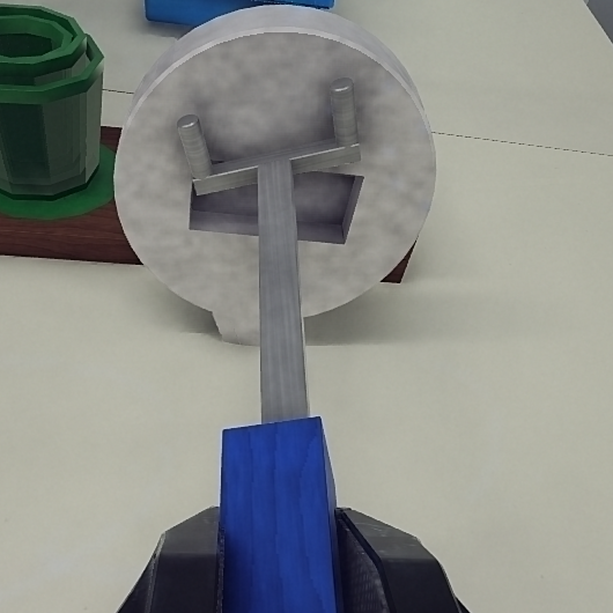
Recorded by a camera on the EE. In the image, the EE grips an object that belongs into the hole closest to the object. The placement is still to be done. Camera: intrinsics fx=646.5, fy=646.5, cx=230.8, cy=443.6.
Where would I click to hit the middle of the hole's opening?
(273,203)
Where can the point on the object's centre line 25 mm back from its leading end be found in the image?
(271,185)
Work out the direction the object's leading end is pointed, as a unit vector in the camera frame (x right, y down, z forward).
[0.02, -0.80, 0.60]
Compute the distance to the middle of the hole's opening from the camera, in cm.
20.6 cm
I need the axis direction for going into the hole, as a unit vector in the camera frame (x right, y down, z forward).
[0.01, -0.80, 0.60]
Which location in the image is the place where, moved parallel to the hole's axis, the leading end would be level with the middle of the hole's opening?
(269,130)
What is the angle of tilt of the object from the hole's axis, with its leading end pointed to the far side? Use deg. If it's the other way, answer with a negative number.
0
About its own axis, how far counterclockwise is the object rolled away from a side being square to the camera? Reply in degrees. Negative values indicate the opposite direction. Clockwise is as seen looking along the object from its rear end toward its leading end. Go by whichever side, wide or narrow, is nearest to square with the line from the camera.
9
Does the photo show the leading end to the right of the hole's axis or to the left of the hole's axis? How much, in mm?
0 mm
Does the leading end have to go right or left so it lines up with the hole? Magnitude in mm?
0 mm
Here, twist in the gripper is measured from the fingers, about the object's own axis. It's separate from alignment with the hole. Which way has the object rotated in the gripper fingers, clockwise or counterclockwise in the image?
Counterclockwise
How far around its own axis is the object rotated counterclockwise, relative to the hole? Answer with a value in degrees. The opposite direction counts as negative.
20
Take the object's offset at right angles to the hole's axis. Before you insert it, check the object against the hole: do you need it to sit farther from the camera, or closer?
Farther
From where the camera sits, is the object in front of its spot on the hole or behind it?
in front
